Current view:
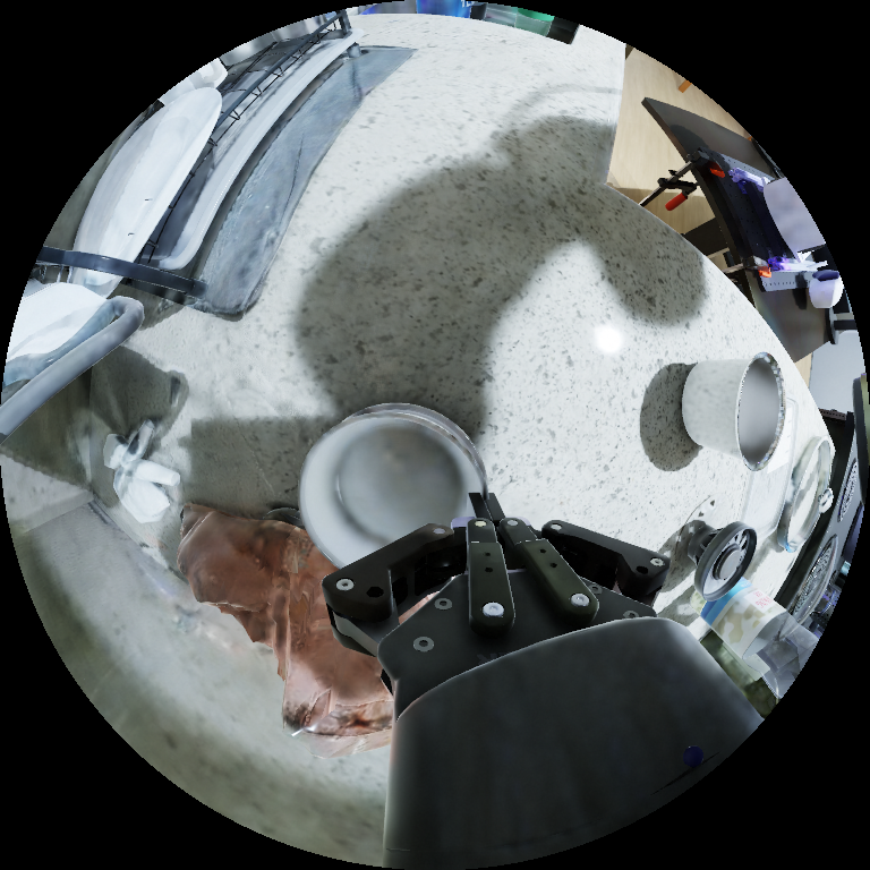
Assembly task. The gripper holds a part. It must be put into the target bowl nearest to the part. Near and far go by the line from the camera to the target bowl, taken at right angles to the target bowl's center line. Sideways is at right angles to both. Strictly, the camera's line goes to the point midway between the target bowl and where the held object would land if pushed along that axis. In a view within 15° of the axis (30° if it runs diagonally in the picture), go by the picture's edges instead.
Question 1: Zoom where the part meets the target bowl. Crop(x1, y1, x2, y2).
crop(240, 310, 630, 700)
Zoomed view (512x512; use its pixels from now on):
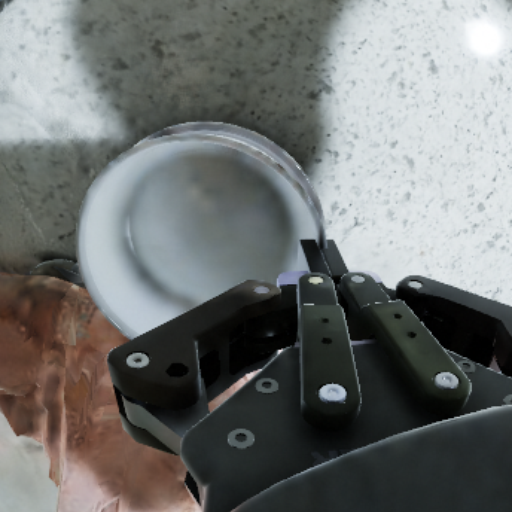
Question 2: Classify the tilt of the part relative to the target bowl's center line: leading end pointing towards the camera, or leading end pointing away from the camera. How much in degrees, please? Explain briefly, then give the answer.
If it were straight, the part would be seen about 21° from end-on
It's seen about 23° from end-on
Its tail end leans 23 - 21 = 2° away from the camera, so its leading end points towards the camera
=> 2° towards
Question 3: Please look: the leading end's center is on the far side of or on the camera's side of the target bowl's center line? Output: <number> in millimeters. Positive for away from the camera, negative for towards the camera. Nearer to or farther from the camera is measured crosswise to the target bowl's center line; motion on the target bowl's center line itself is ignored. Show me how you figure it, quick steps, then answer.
Leading end at (209, 230), target bowl at (206, 241)
Gap along the axis ≈ 12.9 mm
Pushed straight in, it lands at (212, 222)
Its miss has a component of 20.4 px towards the camera
Scale that way ≈ 1.66 px/mm
Offset = 20.4 / 1.66 = 12.3 mm
=> -12.3
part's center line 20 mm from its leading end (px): (203, 245)
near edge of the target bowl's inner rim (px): (248, 136)
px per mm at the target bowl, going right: 1.8
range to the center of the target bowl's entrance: 22.3 cm
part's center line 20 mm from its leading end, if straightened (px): (203, 244)
